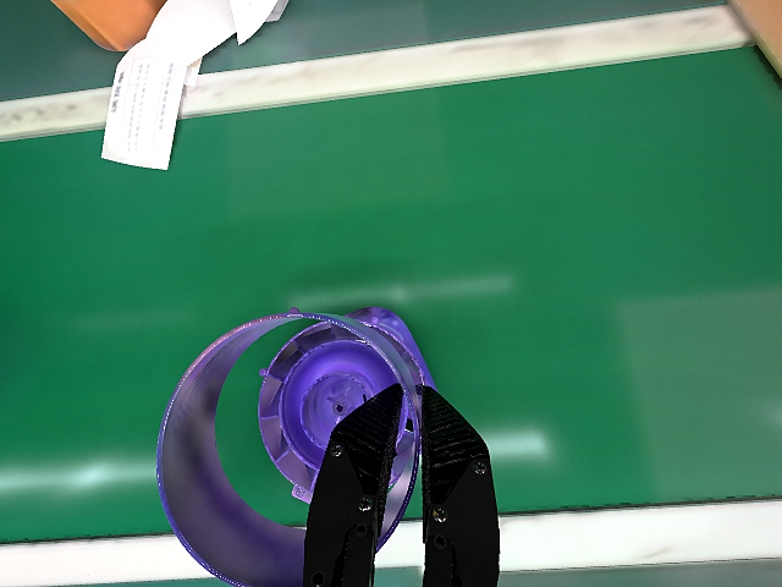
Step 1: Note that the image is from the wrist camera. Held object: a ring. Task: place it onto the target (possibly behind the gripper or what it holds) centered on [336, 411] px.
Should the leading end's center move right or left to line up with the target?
Right
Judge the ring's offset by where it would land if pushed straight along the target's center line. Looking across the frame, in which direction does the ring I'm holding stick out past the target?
To the left.
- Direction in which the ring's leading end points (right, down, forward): [0.00, 0.17, 0.99]
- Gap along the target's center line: 17.1 mm
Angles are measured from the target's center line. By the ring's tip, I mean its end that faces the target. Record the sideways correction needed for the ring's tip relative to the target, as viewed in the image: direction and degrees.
Right, 4°
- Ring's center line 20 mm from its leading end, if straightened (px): (304, 426)
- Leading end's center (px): (315, 416)
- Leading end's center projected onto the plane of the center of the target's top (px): (324, 410)
